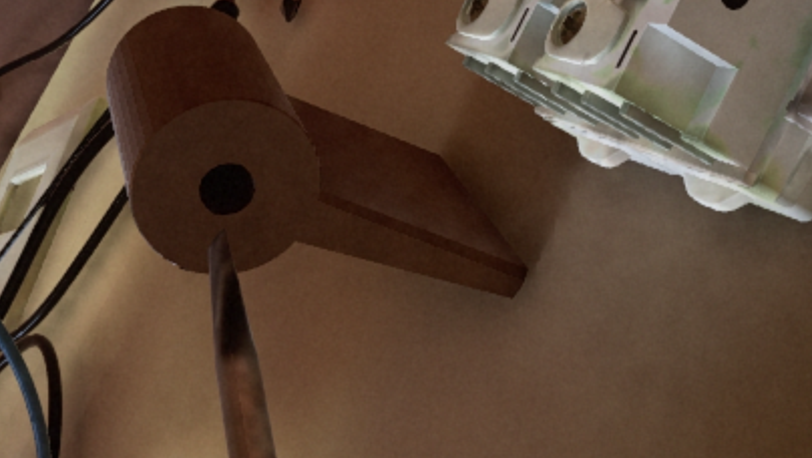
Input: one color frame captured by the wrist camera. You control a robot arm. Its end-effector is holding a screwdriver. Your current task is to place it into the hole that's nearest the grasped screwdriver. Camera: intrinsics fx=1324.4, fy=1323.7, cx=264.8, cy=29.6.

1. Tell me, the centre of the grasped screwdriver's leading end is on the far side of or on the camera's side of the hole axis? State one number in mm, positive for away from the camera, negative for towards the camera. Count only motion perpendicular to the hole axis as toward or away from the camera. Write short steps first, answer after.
Leading end at [216, 239], hole at [227, 189]
Gap along the axis ≈ 24.1 mm
Pushed straight in, it lands at [189, 158]
Its miss has a component of 41.9 px towards the camera
Scale that way ≈ 6.57 px/mm
Offset = 41.9 / 6.57 = 6.4 mm
=> -6.4

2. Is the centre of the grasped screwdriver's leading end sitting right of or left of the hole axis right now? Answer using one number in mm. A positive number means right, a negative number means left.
-3.5

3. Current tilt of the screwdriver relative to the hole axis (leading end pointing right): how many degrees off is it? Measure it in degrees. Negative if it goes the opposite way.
7

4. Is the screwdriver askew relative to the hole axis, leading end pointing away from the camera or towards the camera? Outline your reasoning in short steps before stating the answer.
Leading end at [216, 239]
30 mm back along its center line: [250, 447]
If it were straight, that would be at [263, 379]
The difference has a component of 66.8 px away from the camera
At about 8.4 px/mm, that's 66.8 / 8.4 = 8.0 mm
Its rear end leans asin(8.0 / 30) = 15° that way, so its leading end points towards the camera
=> towards
